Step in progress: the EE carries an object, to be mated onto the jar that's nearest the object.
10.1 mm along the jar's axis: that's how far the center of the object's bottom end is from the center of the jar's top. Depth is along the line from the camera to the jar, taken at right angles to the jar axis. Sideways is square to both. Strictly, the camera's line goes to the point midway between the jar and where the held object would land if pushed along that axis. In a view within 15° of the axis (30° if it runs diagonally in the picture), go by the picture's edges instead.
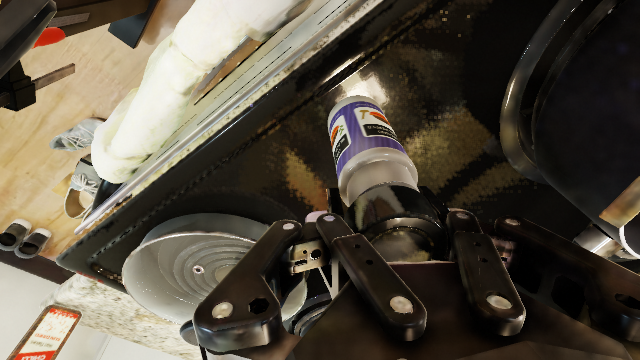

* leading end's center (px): (387, 221)
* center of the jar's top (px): (386, 209)
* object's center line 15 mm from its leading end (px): (394, 243)
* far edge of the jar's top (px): (394, 231)
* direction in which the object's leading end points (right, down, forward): [-0.02, -0.53, 0.85]
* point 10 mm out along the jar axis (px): (391, 222)
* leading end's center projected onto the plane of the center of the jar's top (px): (382, 207)

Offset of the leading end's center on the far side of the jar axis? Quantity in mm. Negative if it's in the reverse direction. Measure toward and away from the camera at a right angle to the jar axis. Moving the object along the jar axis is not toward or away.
-2.0

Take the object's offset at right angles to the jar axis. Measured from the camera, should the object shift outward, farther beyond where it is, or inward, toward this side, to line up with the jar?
Outward

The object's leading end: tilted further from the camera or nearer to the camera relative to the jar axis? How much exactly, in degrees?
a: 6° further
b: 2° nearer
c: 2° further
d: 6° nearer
a

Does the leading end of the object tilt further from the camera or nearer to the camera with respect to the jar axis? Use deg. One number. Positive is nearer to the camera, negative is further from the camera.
-6

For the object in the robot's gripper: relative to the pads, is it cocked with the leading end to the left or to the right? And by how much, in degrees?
1° left
